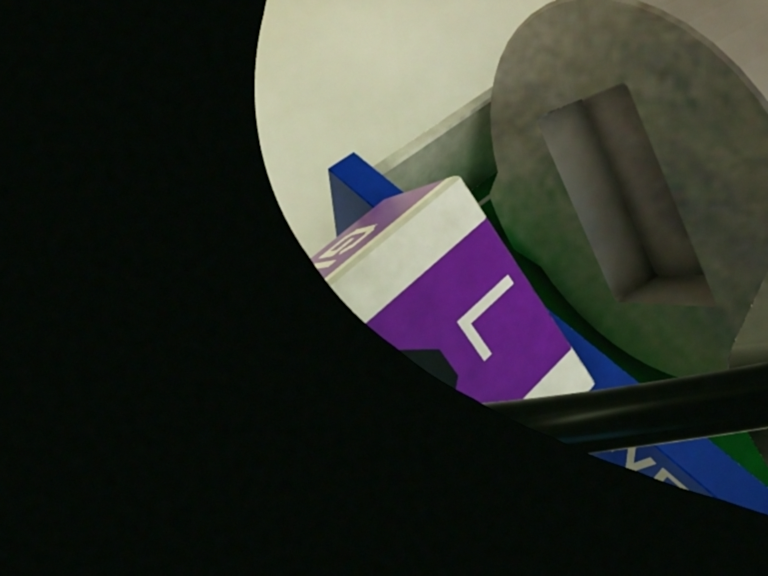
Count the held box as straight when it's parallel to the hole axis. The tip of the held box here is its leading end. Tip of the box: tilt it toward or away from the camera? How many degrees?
Toward, 2.3°

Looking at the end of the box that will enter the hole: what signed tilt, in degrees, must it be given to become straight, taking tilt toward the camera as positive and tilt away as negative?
2.3°

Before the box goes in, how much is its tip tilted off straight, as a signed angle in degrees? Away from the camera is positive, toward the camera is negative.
+2.3°

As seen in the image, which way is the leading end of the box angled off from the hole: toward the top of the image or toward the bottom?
top

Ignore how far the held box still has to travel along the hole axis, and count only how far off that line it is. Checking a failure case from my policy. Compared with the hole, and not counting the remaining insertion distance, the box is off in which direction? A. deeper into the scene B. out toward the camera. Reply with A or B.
B

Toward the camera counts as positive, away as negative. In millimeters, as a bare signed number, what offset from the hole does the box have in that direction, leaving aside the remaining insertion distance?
1
